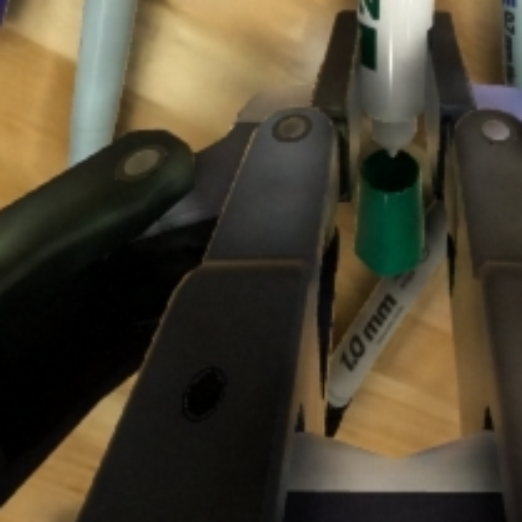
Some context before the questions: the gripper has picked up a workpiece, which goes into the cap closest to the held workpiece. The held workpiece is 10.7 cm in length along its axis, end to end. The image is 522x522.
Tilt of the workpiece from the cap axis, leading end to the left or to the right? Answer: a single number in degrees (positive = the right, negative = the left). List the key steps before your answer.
Leading end at [392, 155]
30 mm back along its center line: [396, 48]
If it were straight, that would be at [395, 48]
The difference has a component of 0.8 px to the right
At about 4.18 px/mm, that's 0.8 / 4.18 = 0.2 mm
Its back end leans asin(0.2 / 30) = 0° that way
So: 0
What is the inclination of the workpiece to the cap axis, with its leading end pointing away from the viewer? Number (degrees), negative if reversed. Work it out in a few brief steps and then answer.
Leading end at [392, 155]
30 mm back along its center line: [396, 48]
If it were straight, that would be at [395, 48]
The difference has a component of 0.4 px toward the viewer
At about 2.0 px/mm, that's 0.4 / 2.0 = 0.2 mm
Its back end leans asin(0.2 / 30) = 0° that way
So: 0
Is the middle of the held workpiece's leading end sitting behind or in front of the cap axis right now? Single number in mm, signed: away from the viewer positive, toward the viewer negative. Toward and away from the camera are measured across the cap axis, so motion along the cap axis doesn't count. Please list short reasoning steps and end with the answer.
Leading end at [392, 155], cap at [390, 169]
Gap along the axis ≈ 2.6 mm
Pushed straight in, it lands at [392, 164]
Its miss has a component of 5.3 px away from the viewer
Scale that way ≈ 3.0 px/mm
Offset = 5.3 / 3.0 = 1.8 mm
So: +1.8
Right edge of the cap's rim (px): [418, 170]
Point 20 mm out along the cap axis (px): [392, 99]
